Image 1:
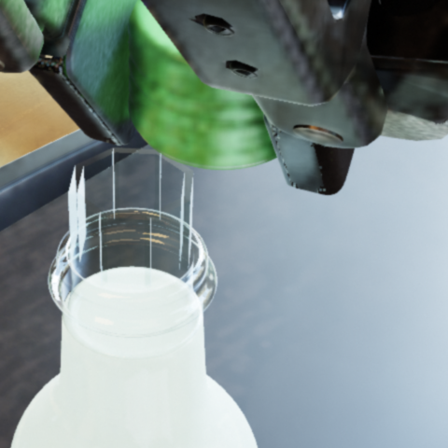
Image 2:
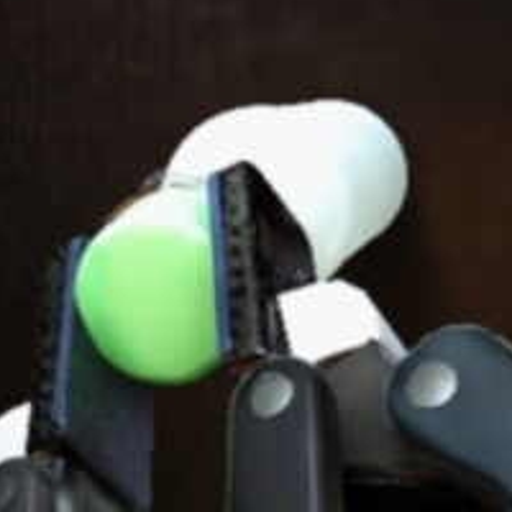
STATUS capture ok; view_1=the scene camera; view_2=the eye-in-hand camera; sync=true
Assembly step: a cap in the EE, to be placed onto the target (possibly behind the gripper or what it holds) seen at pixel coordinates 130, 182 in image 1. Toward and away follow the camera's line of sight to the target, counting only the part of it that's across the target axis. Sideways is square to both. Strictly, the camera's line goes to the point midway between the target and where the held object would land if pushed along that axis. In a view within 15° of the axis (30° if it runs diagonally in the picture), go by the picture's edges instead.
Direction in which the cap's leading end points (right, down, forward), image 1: [0.09, 0.69, 0.71]
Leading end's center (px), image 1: x=219, y=109
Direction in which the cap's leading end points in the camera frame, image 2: [0.29, -0.09, 0.95]
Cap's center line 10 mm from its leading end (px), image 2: x=169, y=285
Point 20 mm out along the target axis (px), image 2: x=96, y=271
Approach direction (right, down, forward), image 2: [0.40, 0.02, 0.92]
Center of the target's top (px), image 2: x=145, y=251
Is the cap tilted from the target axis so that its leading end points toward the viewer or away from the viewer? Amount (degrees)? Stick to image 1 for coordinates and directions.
9° away
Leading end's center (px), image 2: x=186, y=265
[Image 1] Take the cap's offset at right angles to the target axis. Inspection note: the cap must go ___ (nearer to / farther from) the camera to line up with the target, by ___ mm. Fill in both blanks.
Farther from, 9.3 mm
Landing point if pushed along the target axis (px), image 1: x=214, y=219
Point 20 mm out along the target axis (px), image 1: x=129, y=72
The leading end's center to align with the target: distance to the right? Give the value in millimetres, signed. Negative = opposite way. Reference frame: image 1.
-12.9
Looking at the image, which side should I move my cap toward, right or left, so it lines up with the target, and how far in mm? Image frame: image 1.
Left, 12.9 mm
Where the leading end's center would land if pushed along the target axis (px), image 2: x=226, y=245
